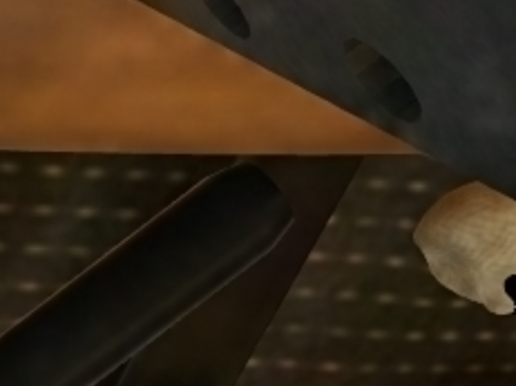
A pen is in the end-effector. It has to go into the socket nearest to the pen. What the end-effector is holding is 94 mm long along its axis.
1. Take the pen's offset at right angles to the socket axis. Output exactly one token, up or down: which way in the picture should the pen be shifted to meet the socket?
up
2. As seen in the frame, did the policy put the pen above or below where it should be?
Below
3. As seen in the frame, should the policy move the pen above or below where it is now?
Above
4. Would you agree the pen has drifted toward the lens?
Yes
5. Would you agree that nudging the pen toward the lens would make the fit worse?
Yes
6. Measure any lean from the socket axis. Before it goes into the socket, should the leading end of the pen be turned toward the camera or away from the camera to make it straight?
toward
